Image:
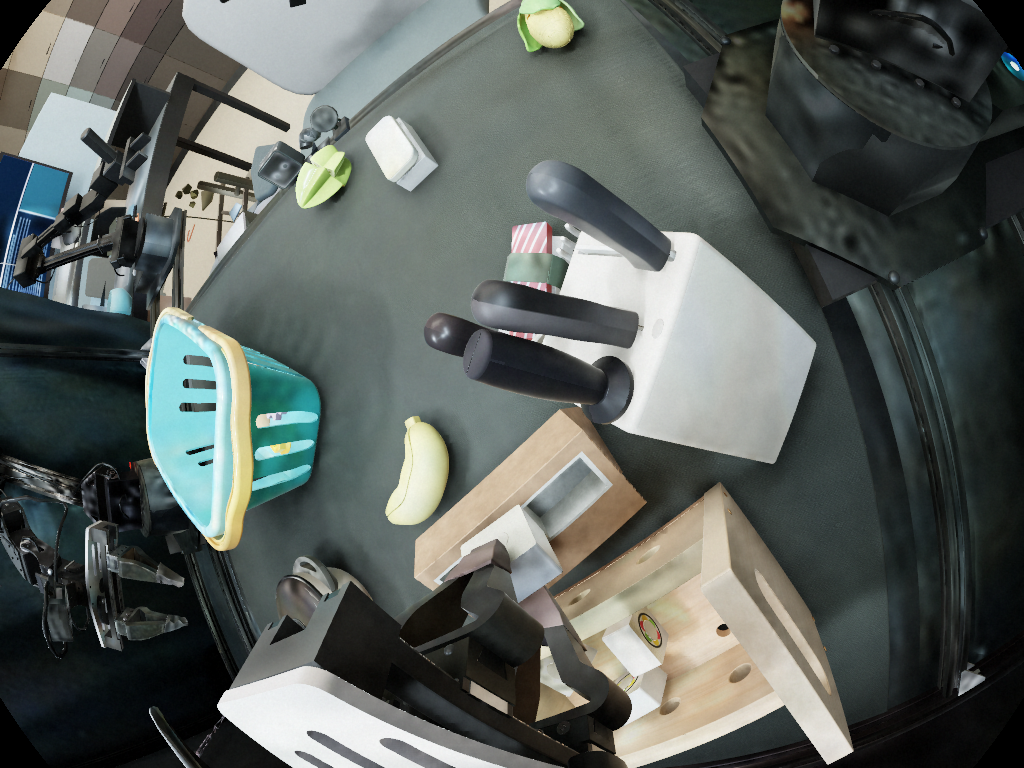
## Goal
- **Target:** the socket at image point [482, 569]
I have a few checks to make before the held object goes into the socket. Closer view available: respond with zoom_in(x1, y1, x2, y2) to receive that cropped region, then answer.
zoom_in(360, 390, 640, 670)
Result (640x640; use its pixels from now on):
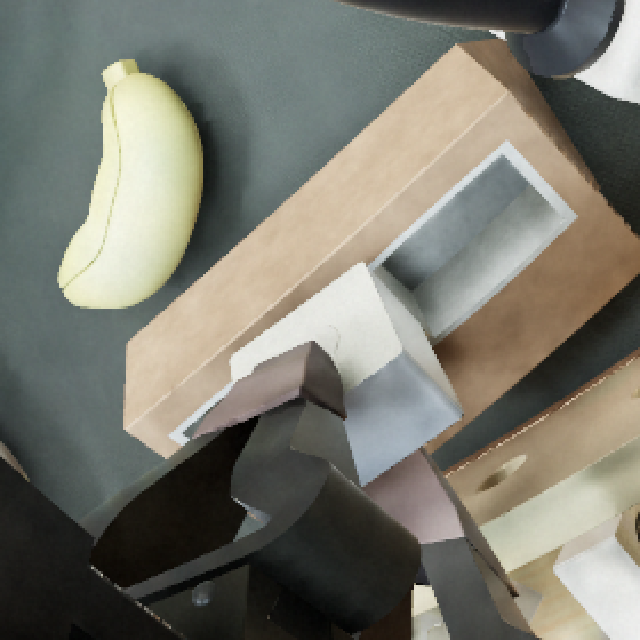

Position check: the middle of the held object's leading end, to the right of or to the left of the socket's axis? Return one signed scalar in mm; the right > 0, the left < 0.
+13.9

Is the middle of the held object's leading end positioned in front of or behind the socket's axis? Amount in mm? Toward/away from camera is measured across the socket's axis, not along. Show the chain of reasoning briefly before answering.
Leading end at [324, 339], socket at [279, 411]
Gap along the axis ≈ 2.7 mm
Pushed straight in, it lands at [322, 333]
Its miss has a component of 66.1 px toward the viewer
Scale that way ≈ 3.47 px/mm
Offset = 66.1 / 3.47 = 19.0 mm
So: In front, 19.0 mm

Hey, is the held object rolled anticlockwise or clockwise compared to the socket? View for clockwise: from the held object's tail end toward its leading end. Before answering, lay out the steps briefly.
Across its leading end, its midline runs from [259, 385] to [391, 290]
Matched to the socket, that would run from [264, 390] to [386, 285]
So it's rolled about 5° clockwise
So: Clockwise

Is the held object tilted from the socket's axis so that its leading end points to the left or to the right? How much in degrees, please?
0°

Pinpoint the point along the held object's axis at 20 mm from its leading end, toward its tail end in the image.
[340, 390]

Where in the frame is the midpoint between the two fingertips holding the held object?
[342, 397]

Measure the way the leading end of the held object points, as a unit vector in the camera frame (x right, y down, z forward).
[-0.18, -0.19, 0.96]

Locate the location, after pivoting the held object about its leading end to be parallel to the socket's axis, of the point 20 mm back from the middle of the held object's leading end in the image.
[340, 390]
